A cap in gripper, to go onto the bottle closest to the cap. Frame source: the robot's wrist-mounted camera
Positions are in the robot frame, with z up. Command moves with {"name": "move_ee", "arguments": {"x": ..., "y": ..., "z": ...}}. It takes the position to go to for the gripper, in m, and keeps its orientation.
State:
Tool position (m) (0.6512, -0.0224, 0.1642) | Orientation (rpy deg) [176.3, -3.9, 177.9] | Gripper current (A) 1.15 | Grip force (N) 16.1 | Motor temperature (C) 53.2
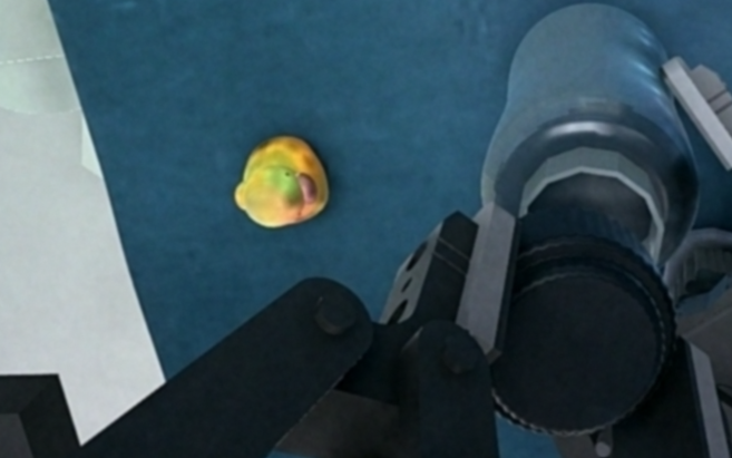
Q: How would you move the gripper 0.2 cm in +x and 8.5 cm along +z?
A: {"name": "move_ee", "arguments": {"x": 0.6532, "y": -0.0224, "z": 0.2492}}
